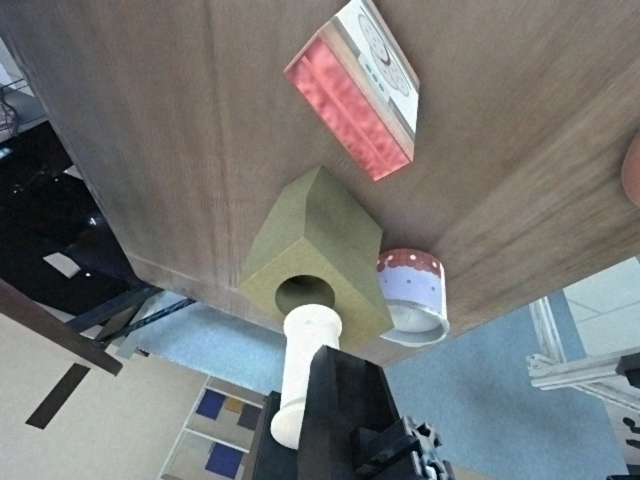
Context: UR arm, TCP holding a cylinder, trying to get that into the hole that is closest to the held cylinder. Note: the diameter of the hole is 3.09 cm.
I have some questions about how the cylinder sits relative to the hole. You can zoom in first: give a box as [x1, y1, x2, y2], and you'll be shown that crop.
[250, 250, 380, 380]
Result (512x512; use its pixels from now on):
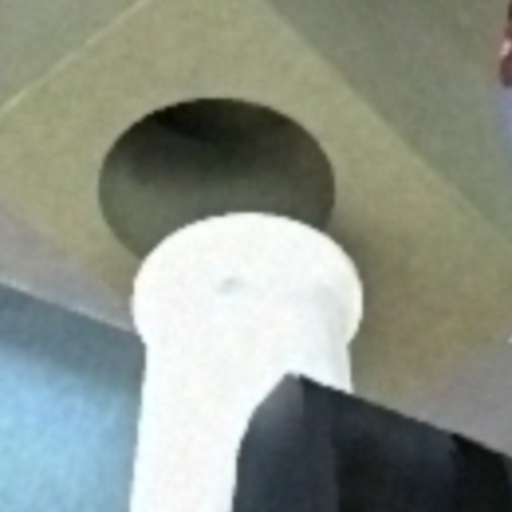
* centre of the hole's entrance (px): [217, 194]
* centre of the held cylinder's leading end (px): [247, 297]
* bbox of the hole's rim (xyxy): [97, 98, 335, 280]
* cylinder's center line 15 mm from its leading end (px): [247, 393]
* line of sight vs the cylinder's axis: 47.3°
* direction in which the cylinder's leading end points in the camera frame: [-0.02, -0.49, 0.87]
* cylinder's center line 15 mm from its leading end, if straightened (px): [247, 392]
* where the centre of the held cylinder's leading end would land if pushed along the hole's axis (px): [247, 273]
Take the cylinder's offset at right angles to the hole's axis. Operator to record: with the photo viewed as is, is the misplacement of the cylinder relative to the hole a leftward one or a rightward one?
Rightward
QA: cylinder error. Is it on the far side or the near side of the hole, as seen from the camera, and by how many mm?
Far side, 14.1 mm
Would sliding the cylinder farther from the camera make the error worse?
Yes
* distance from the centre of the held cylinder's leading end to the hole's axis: 14.7 mm
